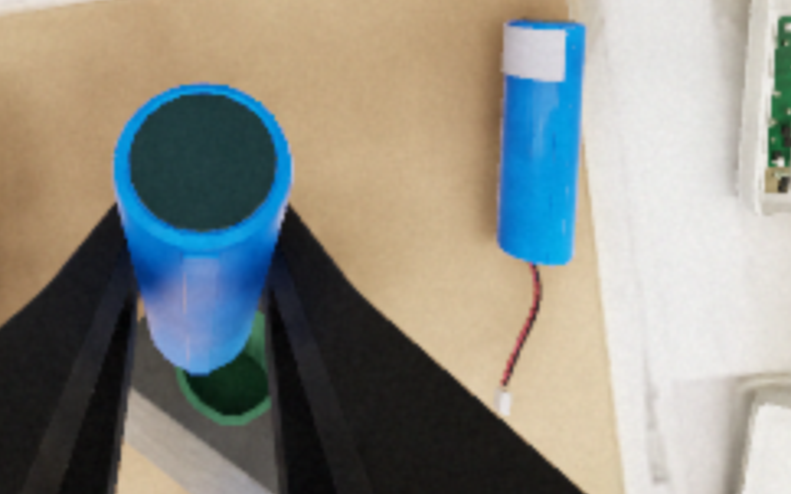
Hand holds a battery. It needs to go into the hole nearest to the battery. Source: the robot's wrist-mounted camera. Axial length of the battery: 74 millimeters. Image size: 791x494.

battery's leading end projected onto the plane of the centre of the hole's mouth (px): (199, 370)
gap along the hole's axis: 26.7 mm
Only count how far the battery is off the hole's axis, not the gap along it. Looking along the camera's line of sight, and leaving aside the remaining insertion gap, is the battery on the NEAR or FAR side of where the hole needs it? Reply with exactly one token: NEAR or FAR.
NEAR
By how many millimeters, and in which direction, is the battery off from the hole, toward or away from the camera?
2.8 mm toward the camera
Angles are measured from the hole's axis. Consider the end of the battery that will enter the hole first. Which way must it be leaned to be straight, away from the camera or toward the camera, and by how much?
Toward the camera, 13°
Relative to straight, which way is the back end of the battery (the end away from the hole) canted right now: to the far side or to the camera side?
Camera side
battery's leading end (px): (200, 314)
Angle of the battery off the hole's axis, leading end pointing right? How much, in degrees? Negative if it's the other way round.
-1
